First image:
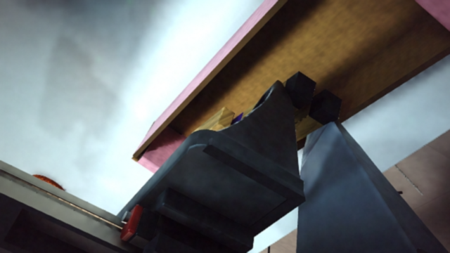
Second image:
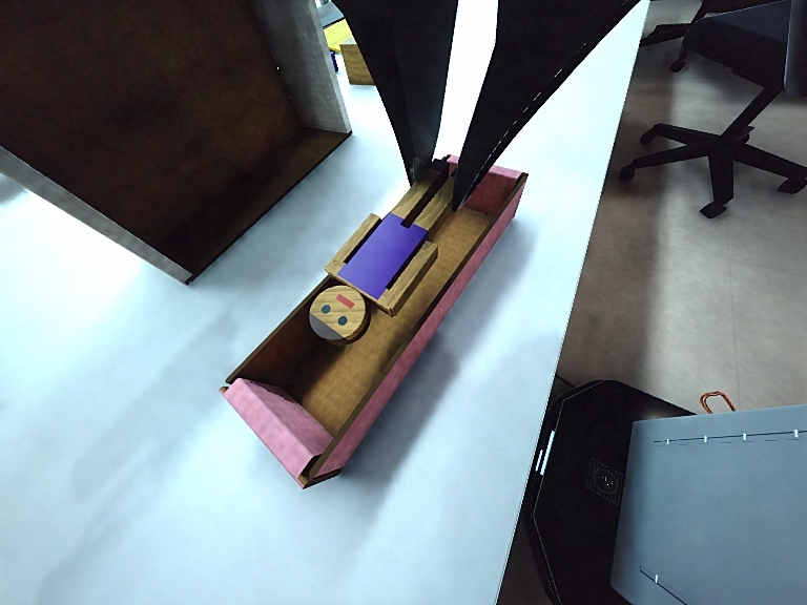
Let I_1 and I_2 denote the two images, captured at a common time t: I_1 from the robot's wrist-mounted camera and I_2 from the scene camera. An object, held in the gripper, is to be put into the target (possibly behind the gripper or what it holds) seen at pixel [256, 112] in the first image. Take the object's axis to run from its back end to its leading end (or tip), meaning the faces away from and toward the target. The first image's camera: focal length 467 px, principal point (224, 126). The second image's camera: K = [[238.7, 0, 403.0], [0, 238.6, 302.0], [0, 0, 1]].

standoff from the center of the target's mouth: 10.2 mm
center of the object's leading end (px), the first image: (249, 132)
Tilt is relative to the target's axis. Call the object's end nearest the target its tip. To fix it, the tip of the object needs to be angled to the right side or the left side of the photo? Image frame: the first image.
It needs to be angled to the right side.
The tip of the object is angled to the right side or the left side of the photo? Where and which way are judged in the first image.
It is angled to the left side.
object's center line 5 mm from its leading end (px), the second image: (394, 245)
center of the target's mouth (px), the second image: (400, 262)
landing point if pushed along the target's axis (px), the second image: (399, 266)
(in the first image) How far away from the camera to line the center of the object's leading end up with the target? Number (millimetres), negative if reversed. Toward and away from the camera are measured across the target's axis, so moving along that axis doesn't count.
-2.4
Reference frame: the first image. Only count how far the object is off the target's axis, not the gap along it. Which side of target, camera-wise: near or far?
Far.
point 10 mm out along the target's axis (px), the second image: (397, 248)
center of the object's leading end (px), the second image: (396, 252)
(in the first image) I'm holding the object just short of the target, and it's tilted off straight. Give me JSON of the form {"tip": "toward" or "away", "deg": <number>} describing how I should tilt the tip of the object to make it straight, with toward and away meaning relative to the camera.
{"tip": "away", "deg": 8}
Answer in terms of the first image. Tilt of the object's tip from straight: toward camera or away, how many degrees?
Toward, 8°
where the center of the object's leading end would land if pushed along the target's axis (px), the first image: (255, 116)
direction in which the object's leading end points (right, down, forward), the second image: [0.11, 0.36, 0.93]
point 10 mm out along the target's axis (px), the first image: (250, 128)
